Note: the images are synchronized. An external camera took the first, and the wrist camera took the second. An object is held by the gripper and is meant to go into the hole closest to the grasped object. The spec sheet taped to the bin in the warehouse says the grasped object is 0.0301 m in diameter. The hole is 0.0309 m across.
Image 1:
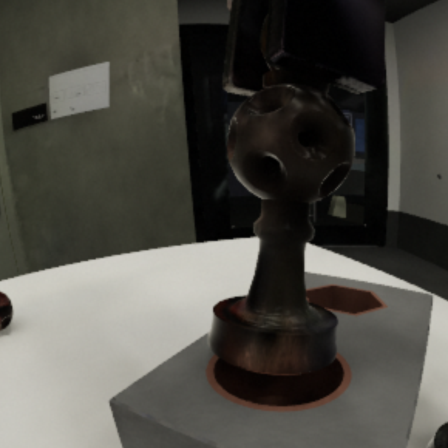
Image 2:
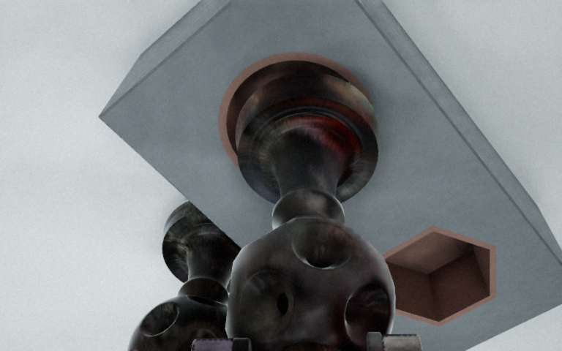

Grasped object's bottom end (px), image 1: (272, 347)
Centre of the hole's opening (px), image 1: (278, 367)
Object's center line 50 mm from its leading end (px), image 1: (290, 127)
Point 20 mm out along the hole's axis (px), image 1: (280, 285)
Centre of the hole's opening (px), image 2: (296, 126)
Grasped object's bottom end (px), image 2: (306, 133)
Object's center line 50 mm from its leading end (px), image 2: (312, 321)
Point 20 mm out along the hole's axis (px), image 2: (293, 174)
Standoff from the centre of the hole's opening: 4 mm
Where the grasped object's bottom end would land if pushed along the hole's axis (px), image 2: (307, 124)
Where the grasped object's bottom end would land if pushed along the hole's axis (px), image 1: (272, 363)
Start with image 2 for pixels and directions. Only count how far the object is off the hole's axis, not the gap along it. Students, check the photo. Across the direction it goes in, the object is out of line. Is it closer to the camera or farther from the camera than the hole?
Closer
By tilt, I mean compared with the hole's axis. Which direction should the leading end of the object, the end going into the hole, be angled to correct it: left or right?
right
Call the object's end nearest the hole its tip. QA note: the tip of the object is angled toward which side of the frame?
Left
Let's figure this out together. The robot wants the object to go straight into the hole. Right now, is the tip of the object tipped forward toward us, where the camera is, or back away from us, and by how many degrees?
Forward toward us, 6 degrees.
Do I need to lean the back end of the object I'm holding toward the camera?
Yes.
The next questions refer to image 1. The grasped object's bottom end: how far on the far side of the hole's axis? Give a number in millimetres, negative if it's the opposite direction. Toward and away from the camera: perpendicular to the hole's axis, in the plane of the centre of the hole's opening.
2
